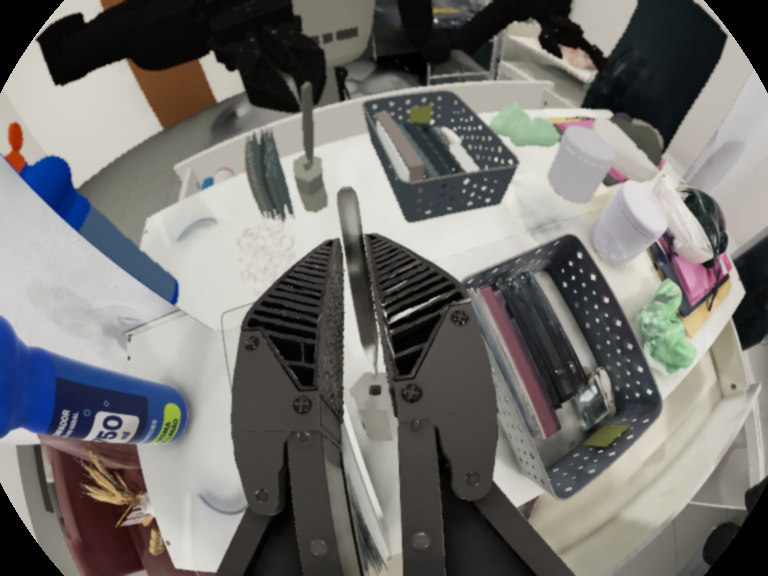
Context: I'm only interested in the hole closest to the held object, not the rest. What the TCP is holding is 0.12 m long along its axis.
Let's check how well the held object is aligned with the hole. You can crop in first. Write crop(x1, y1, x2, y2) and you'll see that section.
crop(340, 320, 440, 420)
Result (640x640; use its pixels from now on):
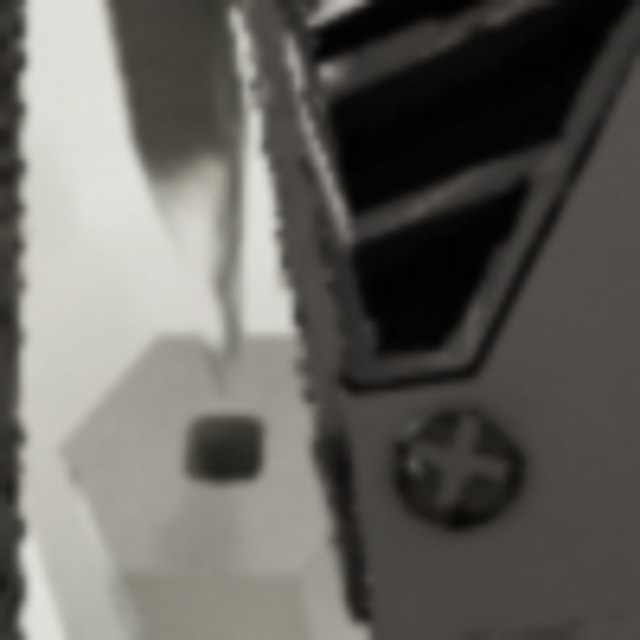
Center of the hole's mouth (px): (224, 448)
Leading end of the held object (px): (231, 372)
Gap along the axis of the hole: 9.3 mm
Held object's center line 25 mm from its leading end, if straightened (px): (196, 207)
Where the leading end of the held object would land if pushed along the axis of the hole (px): (242, 425)

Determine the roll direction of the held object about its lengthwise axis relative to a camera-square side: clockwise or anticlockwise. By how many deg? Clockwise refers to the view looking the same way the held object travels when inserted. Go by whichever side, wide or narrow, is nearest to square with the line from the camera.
Unclear from this view: probably between 45.0 degrees clockwise and 16.0 degrees clockwise. A closer look or another angle would help.

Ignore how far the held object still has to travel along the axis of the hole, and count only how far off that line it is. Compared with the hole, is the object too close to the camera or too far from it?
Too far

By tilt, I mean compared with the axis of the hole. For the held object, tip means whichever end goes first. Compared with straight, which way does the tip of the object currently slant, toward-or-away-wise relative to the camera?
Away from the camera

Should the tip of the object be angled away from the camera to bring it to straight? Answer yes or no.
no
